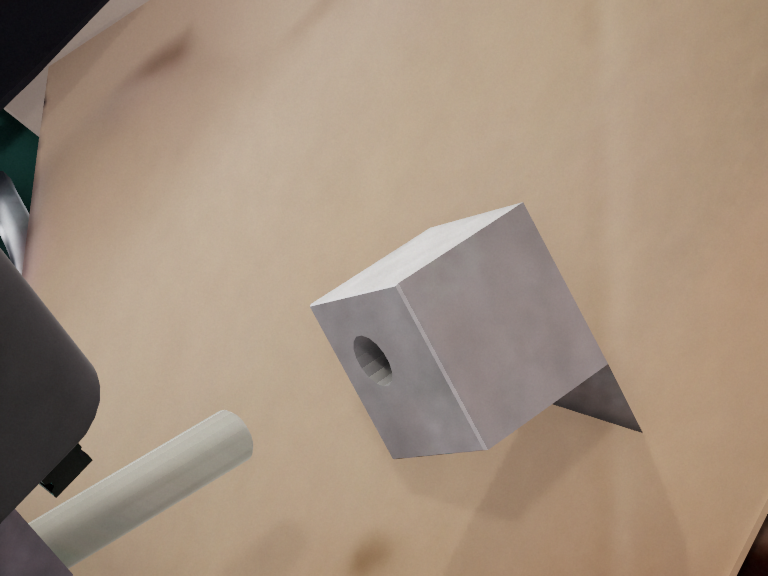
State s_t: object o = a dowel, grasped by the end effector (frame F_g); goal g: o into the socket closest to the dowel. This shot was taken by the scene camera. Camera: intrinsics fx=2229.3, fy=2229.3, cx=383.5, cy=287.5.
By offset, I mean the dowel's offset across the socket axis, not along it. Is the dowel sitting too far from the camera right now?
Yes
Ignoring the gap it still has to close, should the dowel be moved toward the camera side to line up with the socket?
Yes
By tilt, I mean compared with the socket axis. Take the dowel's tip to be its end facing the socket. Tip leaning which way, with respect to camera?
Away from the camera.
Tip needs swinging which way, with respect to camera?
Toward the camera.
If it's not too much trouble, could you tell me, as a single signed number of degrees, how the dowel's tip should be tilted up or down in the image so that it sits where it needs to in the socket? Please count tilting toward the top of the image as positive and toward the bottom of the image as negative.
+2°
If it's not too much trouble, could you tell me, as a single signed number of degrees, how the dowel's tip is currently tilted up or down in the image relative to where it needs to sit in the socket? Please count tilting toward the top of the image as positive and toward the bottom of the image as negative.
-2°
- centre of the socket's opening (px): [372, 361]
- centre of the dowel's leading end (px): [238, 432]
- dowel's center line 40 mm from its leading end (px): [64, 536]
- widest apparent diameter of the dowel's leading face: 57 px
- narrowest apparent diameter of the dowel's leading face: 24 px
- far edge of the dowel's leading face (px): [228, 439]
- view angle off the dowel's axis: 65°
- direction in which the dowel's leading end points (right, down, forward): [0.75, -0.43, 0.50]
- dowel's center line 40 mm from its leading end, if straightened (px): [67, 546]
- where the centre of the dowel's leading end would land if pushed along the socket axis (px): [360, 351]
